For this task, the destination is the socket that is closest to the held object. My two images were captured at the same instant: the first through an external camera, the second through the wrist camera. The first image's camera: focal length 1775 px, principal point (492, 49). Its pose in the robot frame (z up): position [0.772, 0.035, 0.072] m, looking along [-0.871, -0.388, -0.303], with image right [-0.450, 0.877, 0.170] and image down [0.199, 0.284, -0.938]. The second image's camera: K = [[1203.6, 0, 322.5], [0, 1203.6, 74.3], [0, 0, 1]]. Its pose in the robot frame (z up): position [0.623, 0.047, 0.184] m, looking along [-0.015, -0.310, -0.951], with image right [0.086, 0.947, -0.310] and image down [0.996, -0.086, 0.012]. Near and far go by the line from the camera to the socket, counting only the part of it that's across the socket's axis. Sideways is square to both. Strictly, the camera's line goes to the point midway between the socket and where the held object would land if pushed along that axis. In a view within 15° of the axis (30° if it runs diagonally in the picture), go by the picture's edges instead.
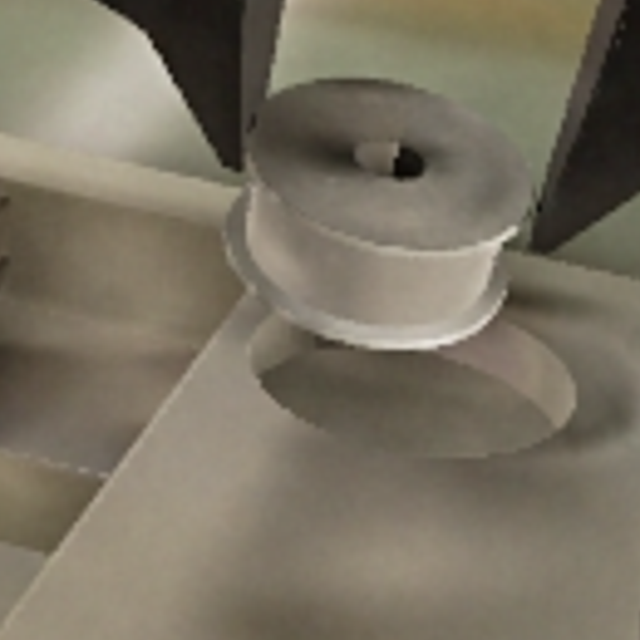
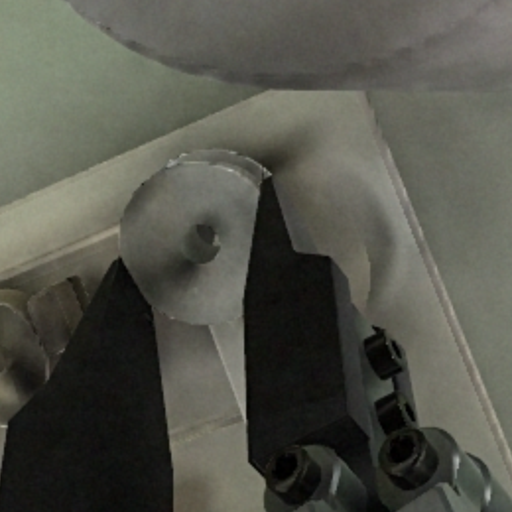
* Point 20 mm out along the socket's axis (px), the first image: (452, 146)
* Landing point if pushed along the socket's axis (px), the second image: (224, 223)
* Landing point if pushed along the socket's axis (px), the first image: (359, 293)
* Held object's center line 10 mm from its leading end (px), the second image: (200, 243)
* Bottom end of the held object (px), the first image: (366, 255)
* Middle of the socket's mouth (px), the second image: (288, 272)
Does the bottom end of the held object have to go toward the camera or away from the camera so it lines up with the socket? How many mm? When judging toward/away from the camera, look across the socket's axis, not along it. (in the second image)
Toward, 7.2 mm
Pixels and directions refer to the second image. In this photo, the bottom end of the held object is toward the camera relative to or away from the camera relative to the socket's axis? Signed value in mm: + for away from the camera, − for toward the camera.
7.2
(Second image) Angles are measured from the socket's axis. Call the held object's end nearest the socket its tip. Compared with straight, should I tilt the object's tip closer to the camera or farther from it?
Closer to the camera.
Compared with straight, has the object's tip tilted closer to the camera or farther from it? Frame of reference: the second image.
Farther from the camera.
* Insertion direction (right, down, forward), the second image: [0.31, -0.01, 0.95]
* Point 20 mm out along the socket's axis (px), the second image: (241, 295)
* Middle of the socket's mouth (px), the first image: (412, 367)
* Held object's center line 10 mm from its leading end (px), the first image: (389, 164)
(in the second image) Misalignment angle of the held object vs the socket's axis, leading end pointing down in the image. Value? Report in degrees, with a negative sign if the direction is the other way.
-11
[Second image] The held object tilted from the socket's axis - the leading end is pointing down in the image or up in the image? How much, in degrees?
Up, 11 degrees
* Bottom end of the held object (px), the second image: (215, 226)
